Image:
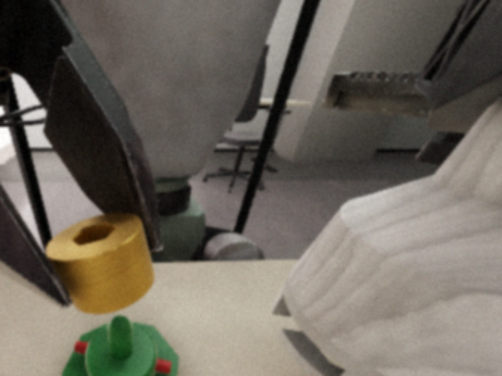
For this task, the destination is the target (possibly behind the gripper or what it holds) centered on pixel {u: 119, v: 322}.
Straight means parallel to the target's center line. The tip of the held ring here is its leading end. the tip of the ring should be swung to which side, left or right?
left
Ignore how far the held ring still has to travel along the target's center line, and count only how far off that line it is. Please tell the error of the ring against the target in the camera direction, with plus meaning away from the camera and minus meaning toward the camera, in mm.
+1.9 mm
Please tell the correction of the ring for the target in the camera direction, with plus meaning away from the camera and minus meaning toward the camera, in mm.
-1.9 mm
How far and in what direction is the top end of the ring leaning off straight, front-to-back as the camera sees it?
6.7° away from the camera
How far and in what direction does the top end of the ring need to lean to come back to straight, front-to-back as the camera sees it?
6.7° toward the camera
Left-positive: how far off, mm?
1.5 mm
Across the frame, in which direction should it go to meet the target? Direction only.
right
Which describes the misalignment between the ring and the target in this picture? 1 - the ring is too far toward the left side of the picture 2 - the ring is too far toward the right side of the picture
1
